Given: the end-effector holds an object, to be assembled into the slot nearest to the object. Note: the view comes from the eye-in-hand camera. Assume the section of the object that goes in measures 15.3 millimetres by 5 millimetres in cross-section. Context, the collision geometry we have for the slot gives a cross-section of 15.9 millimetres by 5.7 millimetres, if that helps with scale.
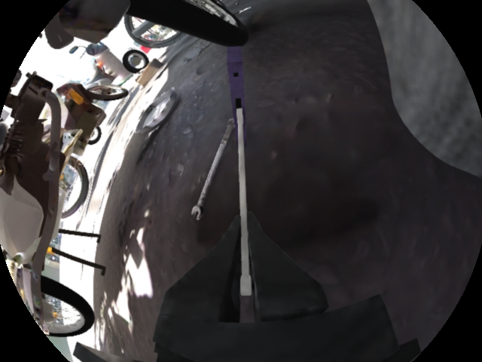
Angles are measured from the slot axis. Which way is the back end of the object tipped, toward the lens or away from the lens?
Toward the lens
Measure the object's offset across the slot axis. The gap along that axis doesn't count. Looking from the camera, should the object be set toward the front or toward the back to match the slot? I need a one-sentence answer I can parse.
It should be set toward the front.
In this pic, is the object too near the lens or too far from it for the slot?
Too far
